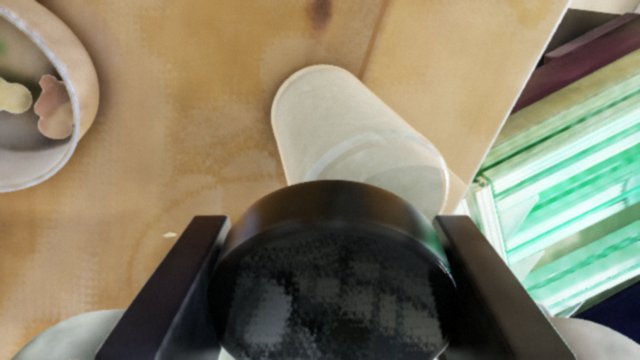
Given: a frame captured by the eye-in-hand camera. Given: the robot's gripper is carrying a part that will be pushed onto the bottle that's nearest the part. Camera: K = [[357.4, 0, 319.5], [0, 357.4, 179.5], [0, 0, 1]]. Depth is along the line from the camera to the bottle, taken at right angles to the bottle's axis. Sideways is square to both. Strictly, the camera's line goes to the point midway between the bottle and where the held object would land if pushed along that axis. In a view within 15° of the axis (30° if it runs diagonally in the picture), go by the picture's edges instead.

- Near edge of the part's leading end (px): (286, 185)
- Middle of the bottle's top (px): (378, 209)
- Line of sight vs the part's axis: 45°
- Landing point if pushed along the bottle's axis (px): (312, 213)
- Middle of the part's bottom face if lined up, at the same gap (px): (412, 264)

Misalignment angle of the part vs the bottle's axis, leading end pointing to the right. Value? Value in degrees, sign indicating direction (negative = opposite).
13

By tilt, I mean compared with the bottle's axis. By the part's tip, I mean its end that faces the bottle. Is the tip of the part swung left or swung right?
It's swung right.

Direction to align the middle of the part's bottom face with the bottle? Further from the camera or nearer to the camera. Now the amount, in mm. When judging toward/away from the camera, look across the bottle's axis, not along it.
Further, 8 mm

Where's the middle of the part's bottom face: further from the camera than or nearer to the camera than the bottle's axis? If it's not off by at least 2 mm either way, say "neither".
Nearer
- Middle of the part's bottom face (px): (331, 272)
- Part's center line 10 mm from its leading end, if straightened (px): (344, 311)
